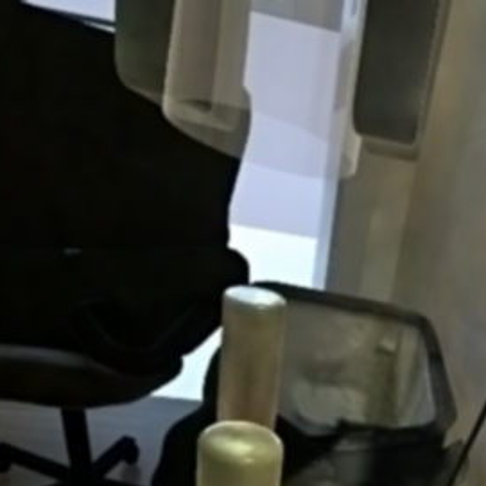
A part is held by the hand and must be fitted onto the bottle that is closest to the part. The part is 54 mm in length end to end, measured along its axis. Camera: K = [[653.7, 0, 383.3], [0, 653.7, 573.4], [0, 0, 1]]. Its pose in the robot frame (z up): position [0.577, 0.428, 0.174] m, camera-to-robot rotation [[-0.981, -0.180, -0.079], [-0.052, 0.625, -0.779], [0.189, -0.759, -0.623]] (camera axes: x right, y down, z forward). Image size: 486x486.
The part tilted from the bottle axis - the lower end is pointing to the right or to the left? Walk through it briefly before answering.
Lower end at [262, 144]
10 mm back along its center line: [278, 39]
If it were straight, that would be at [269, 30]
The difference has a component of 9.7 px to the right
At about 9.9 px/mm, that's 9.7 / 9.9 = 1.0 mm
Its rear end leans asin(1.0 / 10) = 6° that way, so its lower end points to the left
So: left
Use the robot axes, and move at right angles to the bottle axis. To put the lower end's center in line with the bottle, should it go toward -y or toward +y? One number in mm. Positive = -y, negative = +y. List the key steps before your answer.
Move to the right ≈ -0.3 mm, along [-0.98, -0.19, 0.00]
Move further from the camera ≈ -2.6 mm, along [0.19, -0.98, 0.00]
y: -0.3 × -0.19 + -2.6 × -0.98 = 2.6 mm
So: -2.6
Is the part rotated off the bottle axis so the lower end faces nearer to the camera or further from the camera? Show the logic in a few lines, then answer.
If it were straight, the part would be seen about 82° from end-on
It's seen about 103° from end-on
Its rear end leans 103 - 82 = 21° further from the camera, so its lower end points nearer to the camera
So: nearer
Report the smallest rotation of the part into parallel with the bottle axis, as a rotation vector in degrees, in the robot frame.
[-21, 2, 0]
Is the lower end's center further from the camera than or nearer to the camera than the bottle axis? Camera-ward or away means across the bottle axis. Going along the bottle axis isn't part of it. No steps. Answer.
further
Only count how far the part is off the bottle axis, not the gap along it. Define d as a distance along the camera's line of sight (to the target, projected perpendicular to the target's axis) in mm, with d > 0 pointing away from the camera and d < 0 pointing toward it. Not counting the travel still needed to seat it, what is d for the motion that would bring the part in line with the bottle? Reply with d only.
-2.6
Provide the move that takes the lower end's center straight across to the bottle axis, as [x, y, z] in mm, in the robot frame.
[-0.2, 2.7, 0.0]
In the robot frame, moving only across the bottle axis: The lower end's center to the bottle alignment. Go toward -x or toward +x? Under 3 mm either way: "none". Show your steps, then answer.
Move to the right ≈ -0.3 mm, along [-0.98, -0.19, 0.00]
Move further from the camera ≈ -2.6 mm, along [0.19, -0.98, 0.00]
x: -0.3 × -0.98 + -2.6 × 0.19 = -0.2 mm
So: none
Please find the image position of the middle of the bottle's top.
[241, 438]
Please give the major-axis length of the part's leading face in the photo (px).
203
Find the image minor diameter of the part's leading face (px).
50
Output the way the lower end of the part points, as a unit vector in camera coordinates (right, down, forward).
[-0.23, 0.93, 0.29]
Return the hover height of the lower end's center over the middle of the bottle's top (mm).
35.7
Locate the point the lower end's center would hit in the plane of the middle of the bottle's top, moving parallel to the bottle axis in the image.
[244, 429]
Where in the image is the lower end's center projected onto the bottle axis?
[259, 147]
